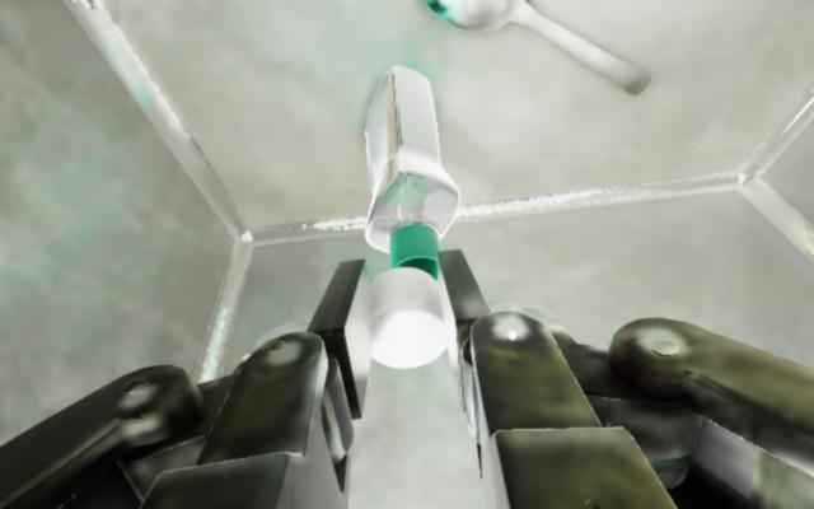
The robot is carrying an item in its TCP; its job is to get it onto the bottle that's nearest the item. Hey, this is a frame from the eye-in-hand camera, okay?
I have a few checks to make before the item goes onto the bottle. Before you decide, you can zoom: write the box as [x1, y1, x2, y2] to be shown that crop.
[280, 100, 530, 350]
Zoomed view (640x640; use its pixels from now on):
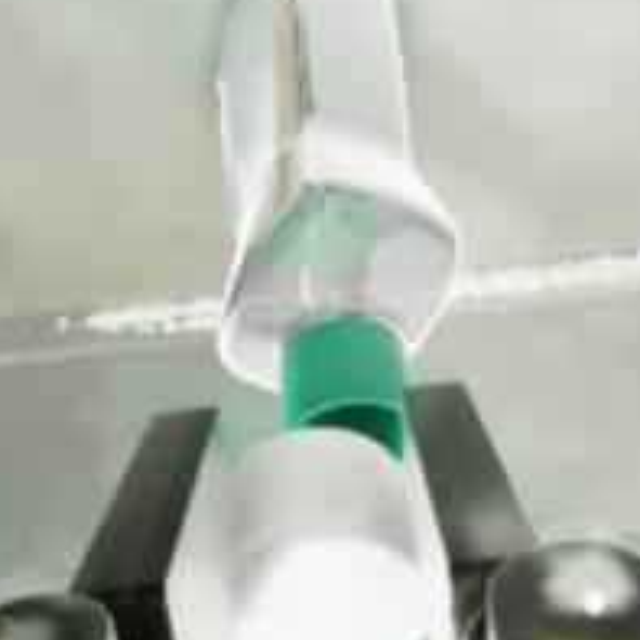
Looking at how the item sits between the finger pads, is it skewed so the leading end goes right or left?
left
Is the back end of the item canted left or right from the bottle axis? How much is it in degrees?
2° right
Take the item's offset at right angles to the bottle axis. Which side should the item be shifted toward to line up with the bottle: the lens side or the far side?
the far side
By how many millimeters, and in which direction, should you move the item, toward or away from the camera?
12.9 mm away from the camera
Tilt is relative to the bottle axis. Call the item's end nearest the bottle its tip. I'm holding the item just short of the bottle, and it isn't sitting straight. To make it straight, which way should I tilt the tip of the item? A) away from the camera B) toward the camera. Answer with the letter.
B
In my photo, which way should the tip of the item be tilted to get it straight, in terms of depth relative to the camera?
Toward the camera
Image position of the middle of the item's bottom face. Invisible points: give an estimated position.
(314, 504)
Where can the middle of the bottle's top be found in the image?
(353, 442)
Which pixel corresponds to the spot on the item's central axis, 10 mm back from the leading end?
(321, 563)
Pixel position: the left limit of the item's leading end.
(219, 517)
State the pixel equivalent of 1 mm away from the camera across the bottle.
4.0
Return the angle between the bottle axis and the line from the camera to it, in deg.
55
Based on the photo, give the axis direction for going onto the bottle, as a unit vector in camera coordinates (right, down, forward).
[-0.09, -0.78, 0.62]
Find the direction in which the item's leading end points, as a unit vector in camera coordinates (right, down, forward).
[-0.09, -0.56, 0.82]
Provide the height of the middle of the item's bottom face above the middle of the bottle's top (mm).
17.7
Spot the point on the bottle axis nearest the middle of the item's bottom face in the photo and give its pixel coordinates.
(367, 549)
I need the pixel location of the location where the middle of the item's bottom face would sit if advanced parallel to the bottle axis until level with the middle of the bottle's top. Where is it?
(303, 391)
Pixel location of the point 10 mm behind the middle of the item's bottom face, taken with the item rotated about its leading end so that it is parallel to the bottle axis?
(321, 579)
